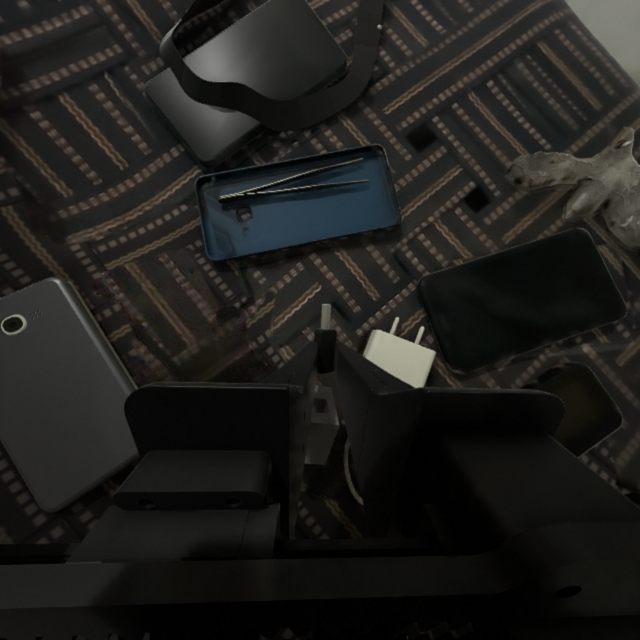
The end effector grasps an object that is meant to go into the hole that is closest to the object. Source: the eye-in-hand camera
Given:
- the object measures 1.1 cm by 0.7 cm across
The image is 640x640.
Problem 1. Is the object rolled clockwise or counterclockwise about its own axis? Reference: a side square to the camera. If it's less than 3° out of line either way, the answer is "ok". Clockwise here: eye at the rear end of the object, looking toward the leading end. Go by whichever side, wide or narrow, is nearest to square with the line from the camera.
Counterclockwise
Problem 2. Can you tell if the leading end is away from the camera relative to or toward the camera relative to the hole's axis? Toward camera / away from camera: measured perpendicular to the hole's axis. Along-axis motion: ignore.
Away
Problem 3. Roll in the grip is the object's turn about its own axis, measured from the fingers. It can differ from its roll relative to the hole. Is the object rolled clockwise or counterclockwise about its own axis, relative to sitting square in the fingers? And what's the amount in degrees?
Counterclockwise, 28°
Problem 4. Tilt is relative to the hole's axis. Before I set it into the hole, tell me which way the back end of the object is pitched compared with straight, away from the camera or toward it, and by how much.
Away from the camera by 11°
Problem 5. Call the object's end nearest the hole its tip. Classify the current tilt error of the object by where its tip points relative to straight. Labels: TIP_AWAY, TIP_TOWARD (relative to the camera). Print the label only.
TIP_TOWARD
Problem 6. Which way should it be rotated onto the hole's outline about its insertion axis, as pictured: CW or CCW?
CW
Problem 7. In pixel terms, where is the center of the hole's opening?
(315, 404)
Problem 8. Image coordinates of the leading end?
(323, 371)
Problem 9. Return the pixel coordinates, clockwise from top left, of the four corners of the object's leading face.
(312, 370), (328, 367), (335, 372), (318, 375)
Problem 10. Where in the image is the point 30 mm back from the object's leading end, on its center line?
(326, 317)
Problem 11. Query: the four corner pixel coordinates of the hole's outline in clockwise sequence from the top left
(302, 396), (327, 399), (329, 413), (302, 411)
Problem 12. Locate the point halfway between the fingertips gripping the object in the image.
(323, 351)
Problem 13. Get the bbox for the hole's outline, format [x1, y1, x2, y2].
[302, 396, 329, 413]
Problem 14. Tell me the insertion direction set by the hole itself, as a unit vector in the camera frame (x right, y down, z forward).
[-0.23, 0.91, 0.35]
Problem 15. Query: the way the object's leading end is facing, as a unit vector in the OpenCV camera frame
[-0.04, 0.99, 0.15]
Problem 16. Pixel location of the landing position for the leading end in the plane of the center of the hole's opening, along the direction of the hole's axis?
(316, 394)
